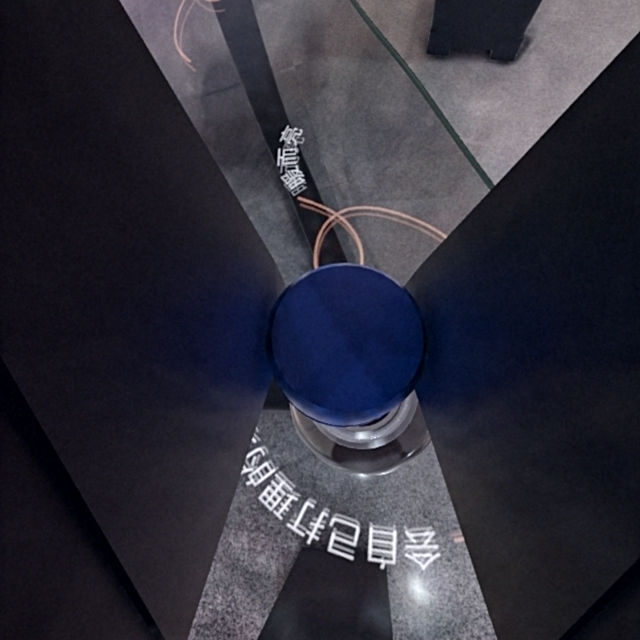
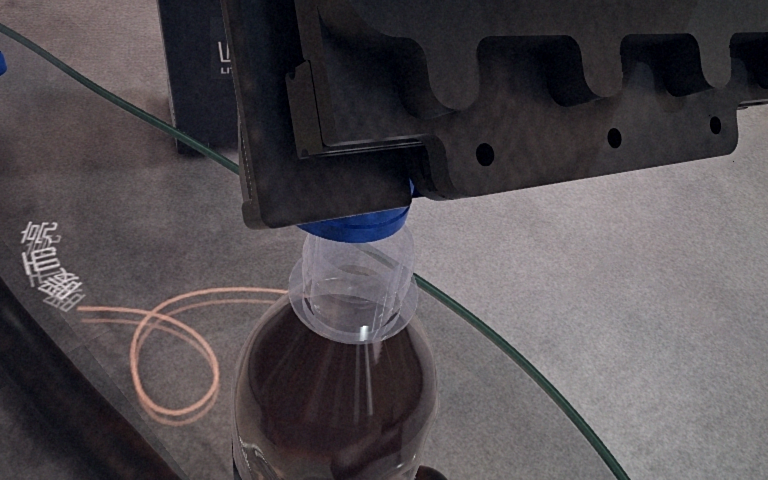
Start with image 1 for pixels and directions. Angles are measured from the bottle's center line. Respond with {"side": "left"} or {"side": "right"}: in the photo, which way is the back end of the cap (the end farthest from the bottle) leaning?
{"side": "right"}
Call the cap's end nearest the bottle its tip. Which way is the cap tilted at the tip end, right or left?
Left
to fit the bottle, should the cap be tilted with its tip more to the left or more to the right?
right
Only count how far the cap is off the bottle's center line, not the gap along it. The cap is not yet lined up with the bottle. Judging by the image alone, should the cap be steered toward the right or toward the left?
Toward the right
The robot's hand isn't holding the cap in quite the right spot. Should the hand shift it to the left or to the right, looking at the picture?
It should shift it to the right.
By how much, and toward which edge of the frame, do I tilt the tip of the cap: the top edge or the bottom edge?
4.6° toward the top edge
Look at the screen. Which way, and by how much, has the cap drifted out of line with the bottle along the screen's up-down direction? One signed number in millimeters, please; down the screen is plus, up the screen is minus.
-6.2 mm
